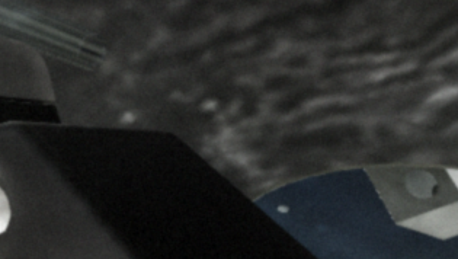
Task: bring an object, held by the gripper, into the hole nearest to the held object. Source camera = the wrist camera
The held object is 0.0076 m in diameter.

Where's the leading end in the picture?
[92, 51]
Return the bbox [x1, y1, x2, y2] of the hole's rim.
[405, 169, 437, 198]
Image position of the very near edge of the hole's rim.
[436, 190]
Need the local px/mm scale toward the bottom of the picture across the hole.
3.3
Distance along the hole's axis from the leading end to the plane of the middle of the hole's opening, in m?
0.1660 m
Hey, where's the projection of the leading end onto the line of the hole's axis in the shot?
[94, 47]
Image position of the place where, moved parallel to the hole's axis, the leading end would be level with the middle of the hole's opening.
[419, 186]
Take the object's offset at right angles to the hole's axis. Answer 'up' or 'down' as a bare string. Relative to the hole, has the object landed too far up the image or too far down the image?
down
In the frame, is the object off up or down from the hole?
down
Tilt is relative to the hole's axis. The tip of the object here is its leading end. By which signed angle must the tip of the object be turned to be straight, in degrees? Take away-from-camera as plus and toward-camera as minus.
+7°
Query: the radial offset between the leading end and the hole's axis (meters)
0.0008 m
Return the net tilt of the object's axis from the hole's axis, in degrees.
7°
